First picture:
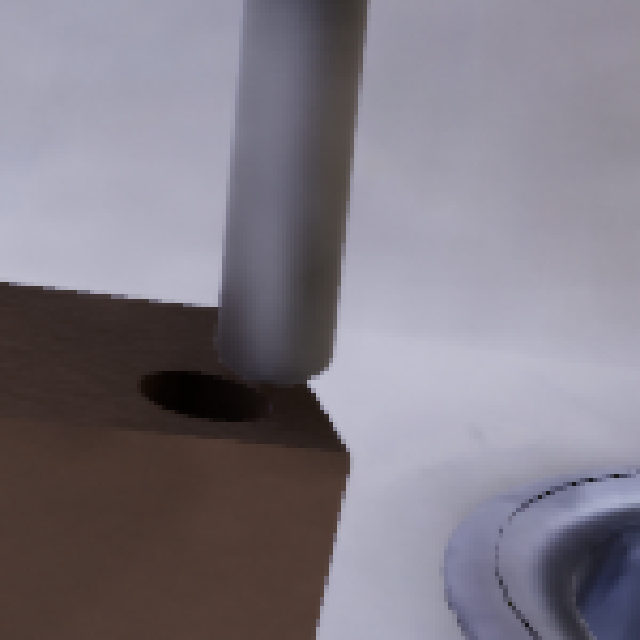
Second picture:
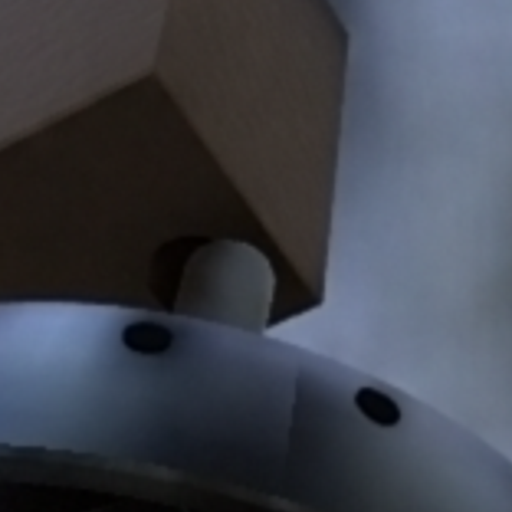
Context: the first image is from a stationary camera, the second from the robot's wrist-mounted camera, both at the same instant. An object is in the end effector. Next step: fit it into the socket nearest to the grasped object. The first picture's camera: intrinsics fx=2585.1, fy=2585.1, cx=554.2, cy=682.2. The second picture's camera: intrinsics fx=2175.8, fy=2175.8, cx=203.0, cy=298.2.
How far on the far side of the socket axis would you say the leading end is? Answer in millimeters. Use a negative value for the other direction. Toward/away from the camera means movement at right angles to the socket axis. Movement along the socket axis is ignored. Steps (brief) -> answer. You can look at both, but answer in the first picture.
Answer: The first picture: leading end at (272,369), socket at (205,396)
The second picture: leading end at (231,267), socket at (196,277)
Let g be the gap along the axis, d the offset away from the first picture's camera, and s the offset to the right in the first picture
s ≈ 4.0 mm
In the first picture it looks 2.5 mm out along the axis: 0.94 g + 0.33 d = 2.5
In the second picture it looks -1.4 mm out along the axis: 0.59 g - 0.72 d - 0.36 s = -1.4
Solving: g = 2.1 mm, d = 1.6 mm
Answer: 1.6

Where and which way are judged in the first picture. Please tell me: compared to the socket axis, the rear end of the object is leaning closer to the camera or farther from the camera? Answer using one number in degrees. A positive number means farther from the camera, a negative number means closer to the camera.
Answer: -5

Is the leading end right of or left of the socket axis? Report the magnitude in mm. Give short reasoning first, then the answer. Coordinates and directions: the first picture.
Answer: Leading end at (272,369), socket at (205,396)
Gap along the axis ≈ 2.1 mm
Pushed straight in, it lands at (267,399)
Its miss has a component of 61.5 px right
Scale that way ≈ 15.32 px/mm
Offset = 61.5 / 15.32 = 4.0 mm
Answer: 4.0 mm right
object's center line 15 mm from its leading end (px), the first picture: (292,150)
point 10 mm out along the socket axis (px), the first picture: (231,250)
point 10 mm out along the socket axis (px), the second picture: (183,347)
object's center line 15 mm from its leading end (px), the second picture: (203,389)
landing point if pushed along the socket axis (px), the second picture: (233,253)

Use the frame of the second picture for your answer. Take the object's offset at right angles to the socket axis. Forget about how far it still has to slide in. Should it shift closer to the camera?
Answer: No
